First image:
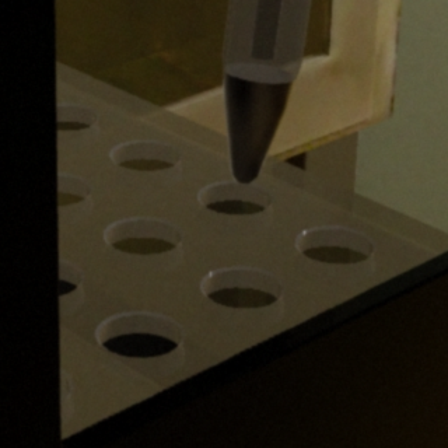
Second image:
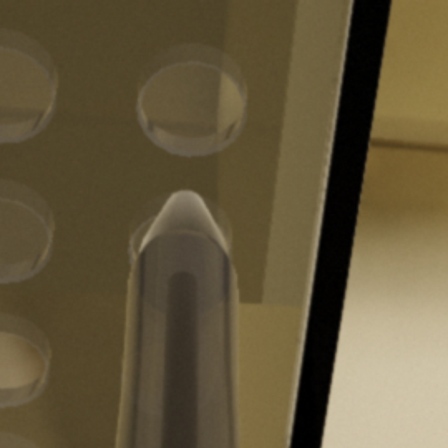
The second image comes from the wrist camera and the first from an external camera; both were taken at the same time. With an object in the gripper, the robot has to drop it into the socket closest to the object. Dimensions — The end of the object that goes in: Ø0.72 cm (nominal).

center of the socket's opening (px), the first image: (242, 287)
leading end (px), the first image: (243, 181)
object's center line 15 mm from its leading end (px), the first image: (259, 72)
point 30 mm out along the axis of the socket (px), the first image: (249, 86)
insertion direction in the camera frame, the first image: [0.01, 0.87, 0.48]
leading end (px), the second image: (185, 202)
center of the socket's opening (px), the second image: (192, 109)
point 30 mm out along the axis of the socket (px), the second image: (190, 290)
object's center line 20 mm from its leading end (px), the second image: (182, 301)
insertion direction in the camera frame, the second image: [-0.03, -0.76, 0.65]
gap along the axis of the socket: 16.2 mm
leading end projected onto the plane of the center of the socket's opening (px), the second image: (186, 108)
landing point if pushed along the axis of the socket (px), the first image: (240, 285)

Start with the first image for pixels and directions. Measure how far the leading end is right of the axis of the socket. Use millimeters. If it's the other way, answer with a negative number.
-0.4

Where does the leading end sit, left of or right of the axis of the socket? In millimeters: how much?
0.4 mm left

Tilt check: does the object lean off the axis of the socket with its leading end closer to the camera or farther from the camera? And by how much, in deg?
8 degrees closer

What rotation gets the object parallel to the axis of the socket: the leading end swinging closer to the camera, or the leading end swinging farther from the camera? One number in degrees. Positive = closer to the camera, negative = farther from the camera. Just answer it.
-8

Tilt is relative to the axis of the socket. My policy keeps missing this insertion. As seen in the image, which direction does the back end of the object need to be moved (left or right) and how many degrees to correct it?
Left, 6 degrees

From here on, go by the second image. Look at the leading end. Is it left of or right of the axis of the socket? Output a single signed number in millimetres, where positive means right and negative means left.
-0.6
